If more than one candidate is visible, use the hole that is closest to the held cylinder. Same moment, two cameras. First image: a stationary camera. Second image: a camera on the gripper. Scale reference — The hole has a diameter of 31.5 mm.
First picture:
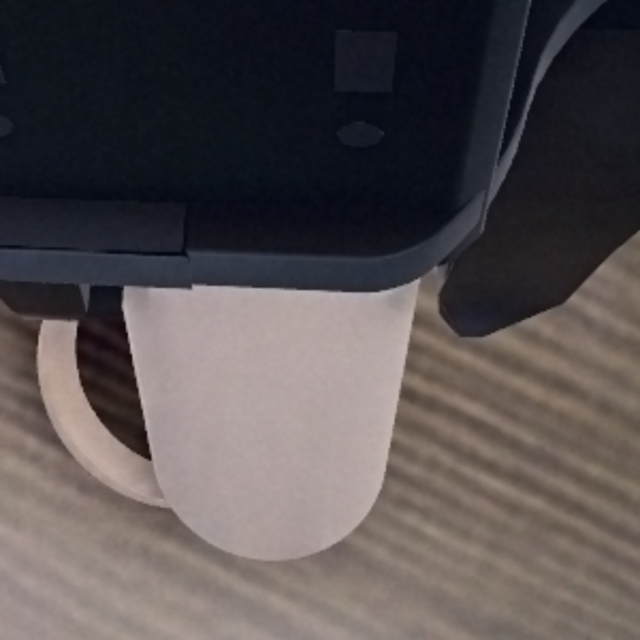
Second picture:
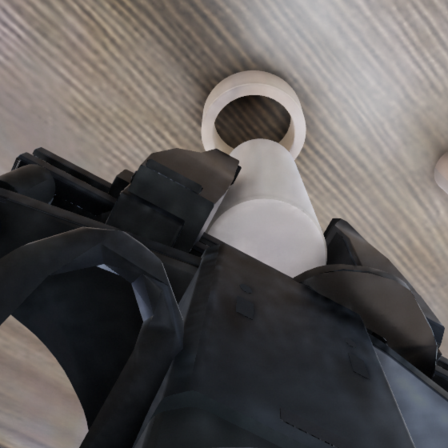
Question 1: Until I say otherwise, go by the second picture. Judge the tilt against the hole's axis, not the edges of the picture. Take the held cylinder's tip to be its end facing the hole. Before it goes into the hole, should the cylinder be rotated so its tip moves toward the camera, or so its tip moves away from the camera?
It should be rotated so its tip moves toward the camera.
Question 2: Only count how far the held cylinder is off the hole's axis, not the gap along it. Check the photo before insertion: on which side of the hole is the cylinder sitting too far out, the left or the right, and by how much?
The right, 1.1 mm
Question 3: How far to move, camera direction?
15.2 mm toward the camera.
